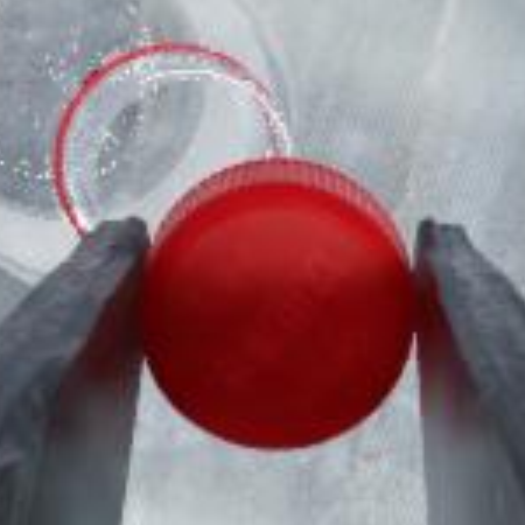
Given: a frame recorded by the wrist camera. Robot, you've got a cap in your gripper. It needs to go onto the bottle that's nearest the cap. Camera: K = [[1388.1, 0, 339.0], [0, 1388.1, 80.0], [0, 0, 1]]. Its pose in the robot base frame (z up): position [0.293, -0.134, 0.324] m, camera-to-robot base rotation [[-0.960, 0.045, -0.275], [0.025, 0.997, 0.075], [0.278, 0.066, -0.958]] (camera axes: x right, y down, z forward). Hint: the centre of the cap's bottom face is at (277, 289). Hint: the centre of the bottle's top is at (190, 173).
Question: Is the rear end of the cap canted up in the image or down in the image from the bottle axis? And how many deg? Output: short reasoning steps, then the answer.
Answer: Leading end at (277, 289)
10 mm back along its center line: (277, 319)
If it were straight, that would be at (301, 310)
The difference has a component of 7.8 px down in the image
At about 9.95 px/mm, that's 7.8 / 9.95 = 0.8 mm
Its rear end leans asin(0.8 / 10) = 5° that way, so its leading end points up in the image
Answer: down, 5 deg
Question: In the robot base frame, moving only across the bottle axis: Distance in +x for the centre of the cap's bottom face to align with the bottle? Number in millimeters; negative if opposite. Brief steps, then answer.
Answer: Move right ≈ -7.3 mm, along [-1.00, 0.03, 0.00]
Move down in the image ≈ -11.2 mm, along [0.03, 1.00, 0.00]
x: -7.3 × -1.0 + -11.2 × 0.03 = 7.0 mm
Answer: +7.0
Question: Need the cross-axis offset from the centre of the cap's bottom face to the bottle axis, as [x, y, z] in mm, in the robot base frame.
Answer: [7.0, -11.4, 0.0]
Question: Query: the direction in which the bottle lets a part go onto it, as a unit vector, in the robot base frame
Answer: [0.00, 0.00, -1.00]
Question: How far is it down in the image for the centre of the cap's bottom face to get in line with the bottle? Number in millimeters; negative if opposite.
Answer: -11.2
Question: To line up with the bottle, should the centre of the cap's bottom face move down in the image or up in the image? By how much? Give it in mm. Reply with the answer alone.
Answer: up, 11.2 mm
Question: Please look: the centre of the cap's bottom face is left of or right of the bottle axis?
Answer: right
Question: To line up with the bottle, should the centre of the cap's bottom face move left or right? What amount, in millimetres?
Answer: left, 7.3 mm
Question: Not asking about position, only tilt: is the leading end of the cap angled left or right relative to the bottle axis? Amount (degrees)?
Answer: right, 14 deg
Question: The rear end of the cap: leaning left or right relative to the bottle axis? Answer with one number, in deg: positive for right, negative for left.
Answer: -14
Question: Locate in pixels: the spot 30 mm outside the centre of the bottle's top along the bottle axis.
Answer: (247, 216)
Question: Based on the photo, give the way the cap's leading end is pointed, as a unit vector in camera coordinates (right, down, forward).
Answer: [-0.04, -0.15, 0.99]
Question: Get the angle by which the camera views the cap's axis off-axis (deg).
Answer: 17 deg
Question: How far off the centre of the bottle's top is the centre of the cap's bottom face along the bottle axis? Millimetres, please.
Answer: Can't tell exactly when looking along the axis: probably 0 to 16 mm. A side view would settle it.
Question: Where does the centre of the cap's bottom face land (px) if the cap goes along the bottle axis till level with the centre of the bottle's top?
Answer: (254, 268)
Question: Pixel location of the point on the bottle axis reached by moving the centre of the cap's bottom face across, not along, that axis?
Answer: (209, 187)
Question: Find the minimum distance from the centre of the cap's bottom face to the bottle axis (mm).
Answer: 13.4 mm
